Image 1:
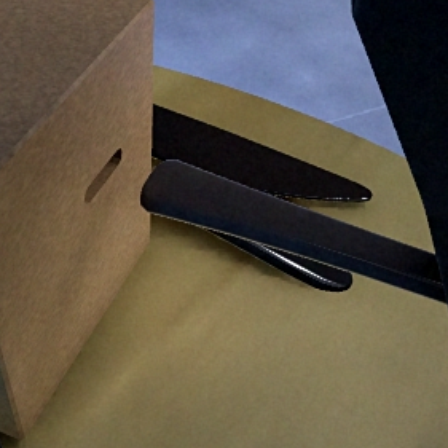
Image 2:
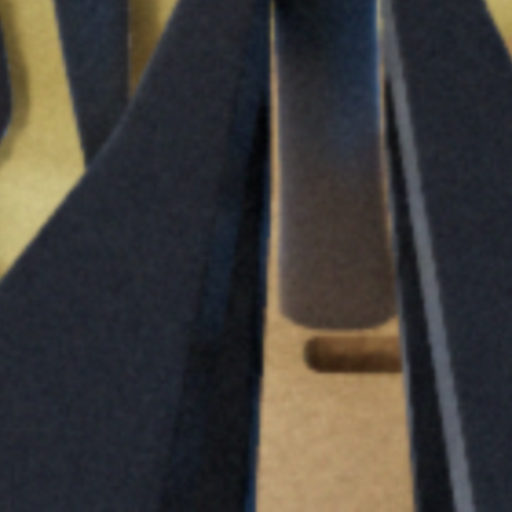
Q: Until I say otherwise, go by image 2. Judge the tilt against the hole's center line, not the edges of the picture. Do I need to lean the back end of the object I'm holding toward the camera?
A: No.
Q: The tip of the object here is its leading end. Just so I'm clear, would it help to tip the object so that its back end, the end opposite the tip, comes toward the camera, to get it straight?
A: No
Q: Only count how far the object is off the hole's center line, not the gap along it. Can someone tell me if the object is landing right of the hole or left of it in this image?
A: It's landing left of it.
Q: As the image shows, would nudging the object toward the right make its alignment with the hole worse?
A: No
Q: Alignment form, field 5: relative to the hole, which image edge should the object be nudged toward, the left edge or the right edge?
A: Right edge
